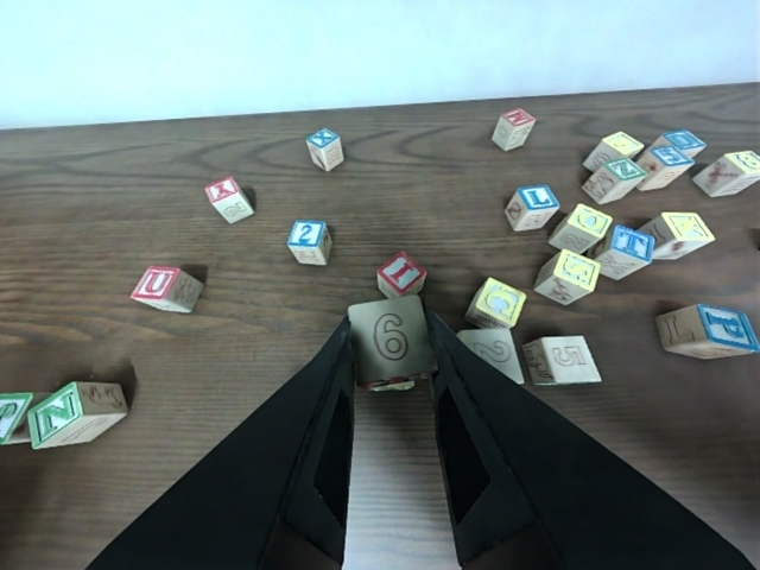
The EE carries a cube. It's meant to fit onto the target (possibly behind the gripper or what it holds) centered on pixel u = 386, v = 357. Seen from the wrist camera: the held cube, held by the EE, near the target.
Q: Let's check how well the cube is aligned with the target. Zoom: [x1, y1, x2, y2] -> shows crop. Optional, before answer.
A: [330, 300, 450, 420]
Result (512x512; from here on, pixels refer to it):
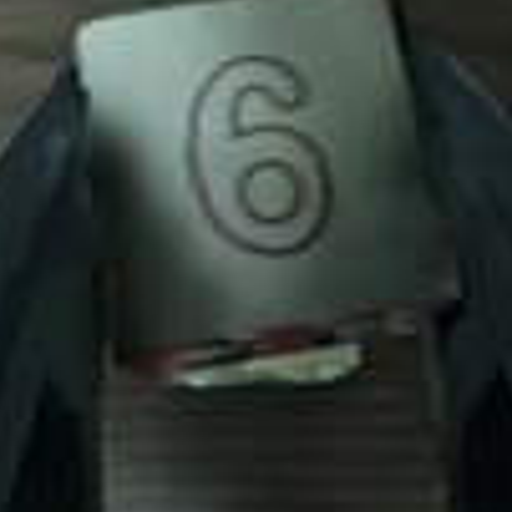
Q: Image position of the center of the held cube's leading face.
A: [256, 217]
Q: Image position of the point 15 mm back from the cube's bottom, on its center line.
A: [256, 188]
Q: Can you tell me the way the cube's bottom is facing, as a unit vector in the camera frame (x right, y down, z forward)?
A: [0.04, 0.46, 0.89]
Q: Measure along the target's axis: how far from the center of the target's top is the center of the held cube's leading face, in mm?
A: Unclear from nearly end-on: probably 9 to 24 mm. A side view would settle it.
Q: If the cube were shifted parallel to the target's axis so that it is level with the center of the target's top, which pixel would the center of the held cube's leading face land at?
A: [256, 246]
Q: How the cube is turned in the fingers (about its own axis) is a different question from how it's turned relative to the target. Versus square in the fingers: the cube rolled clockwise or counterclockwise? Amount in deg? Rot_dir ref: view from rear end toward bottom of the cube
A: Counterclockwise, 8°
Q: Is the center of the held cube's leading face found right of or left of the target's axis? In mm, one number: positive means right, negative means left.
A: +2.3
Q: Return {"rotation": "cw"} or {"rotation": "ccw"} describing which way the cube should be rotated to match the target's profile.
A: {"rotation": "cw"}
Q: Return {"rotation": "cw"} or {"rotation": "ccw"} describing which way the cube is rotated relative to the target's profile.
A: {"rotation": "ccw"}
